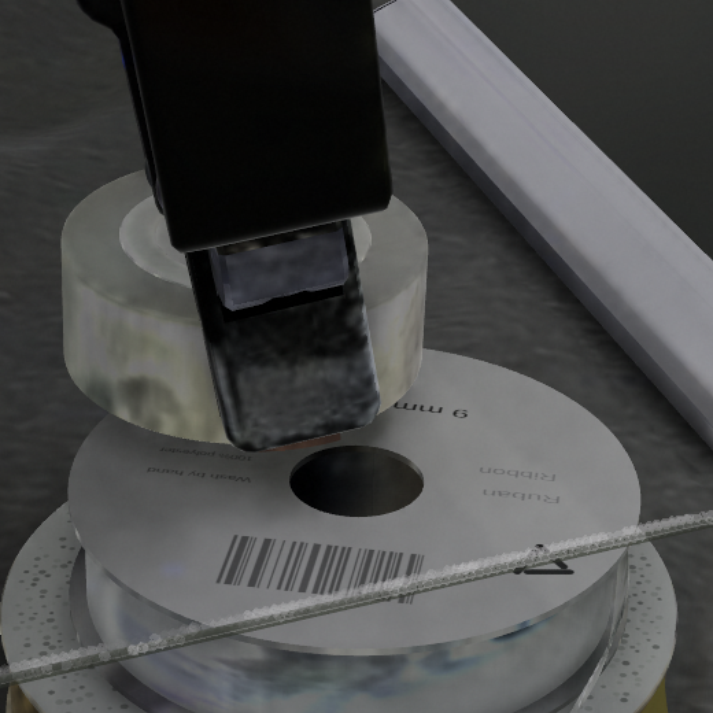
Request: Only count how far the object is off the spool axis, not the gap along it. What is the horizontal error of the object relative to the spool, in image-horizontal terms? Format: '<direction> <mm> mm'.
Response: left 16.6 mm

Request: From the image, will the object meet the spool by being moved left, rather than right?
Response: No

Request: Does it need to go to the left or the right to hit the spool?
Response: right

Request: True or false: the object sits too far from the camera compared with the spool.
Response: True
